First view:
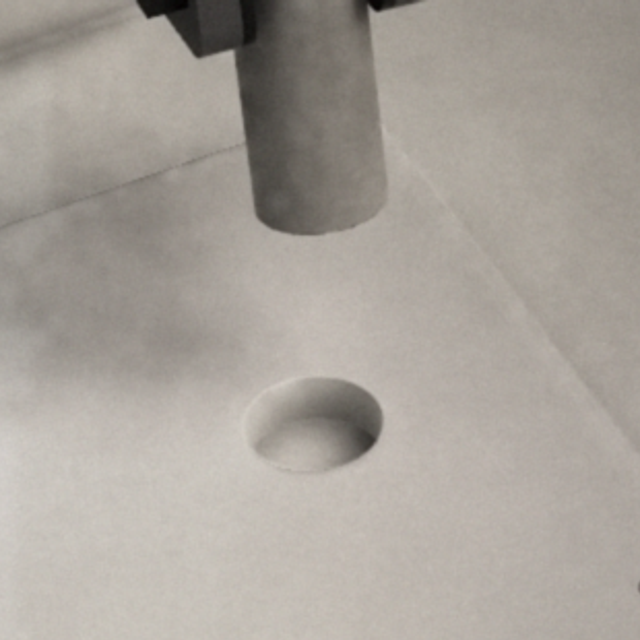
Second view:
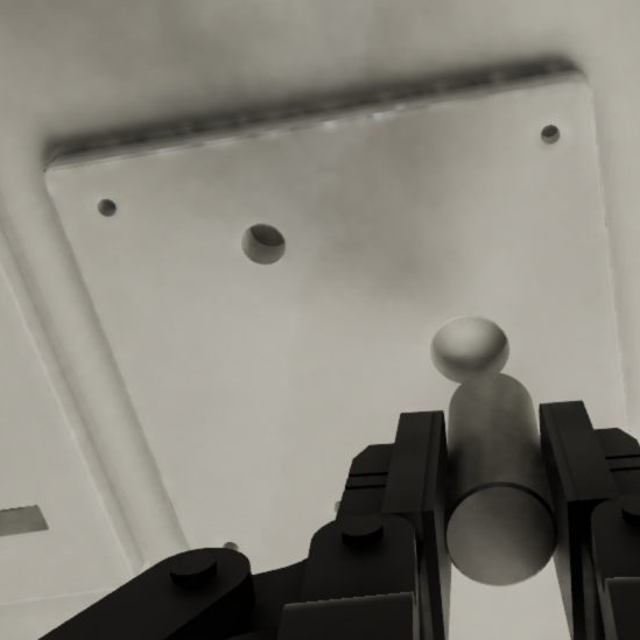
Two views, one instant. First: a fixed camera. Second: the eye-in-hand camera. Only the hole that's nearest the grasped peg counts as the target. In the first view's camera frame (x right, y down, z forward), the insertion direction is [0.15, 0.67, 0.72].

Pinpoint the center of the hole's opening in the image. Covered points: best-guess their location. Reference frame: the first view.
[312, 422]

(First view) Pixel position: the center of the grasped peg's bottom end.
[322, 205]

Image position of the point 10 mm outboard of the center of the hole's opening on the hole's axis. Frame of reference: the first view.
[308, 363]

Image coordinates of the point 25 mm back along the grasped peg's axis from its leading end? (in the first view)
[299, 15]

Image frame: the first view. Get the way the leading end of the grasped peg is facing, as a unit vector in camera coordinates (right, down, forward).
[0.19, 0.82, 0.55]

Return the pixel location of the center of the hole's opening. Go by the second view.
[469, 350]

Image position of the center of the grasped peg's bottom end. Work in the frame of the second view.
[491, 411]

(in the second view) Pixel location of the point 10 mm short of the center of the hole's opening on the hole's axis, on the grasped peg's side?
[469, 374]

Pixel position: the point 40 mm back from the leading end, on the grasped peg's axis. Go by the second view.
[498, 506]

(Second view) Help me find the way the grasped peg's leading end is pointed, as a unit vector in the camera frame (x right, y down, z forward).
[-0.01, -0.25, 0.97]

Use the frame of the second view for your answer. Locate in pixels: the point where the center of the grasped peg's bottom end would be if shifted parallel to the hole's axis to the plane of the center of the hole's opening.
[487, 333]

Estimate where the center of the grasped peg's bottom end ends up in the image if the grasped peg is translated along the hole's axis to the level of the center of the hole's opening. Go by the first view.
[334, 393]

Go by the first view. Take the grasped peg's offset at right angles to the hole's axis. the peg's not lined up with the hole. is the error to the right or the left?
to the right

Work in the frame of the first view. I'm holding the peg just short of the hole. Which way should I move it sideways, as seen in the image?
Left.

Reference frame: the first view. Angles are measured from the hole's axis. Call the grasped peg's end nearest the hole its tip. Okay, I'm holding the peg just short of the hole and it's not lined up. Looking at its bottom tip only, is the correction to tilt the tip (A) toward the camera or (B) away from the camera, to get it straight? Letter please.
B

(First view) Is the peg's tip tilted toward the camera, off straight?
Yes.

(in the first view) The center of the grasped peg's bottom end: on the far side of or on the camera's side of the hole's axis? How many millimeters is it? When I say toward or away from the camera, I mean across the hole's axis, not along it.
Far side, 5.1 mm

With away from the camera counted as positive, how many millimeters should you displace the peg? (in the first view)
-5.1 mm

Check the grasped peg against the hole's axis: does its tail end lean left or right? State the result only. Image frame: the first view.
Left

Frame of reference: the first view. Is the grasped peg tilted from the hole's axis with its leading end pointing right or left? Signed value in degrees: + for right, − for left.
3

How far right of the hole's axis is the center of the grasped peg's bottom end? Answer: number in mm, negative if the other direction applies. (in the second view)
4.1

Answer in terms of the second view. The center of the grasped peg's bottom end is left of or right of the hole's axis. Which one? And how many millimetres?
Right, 4.1 mm
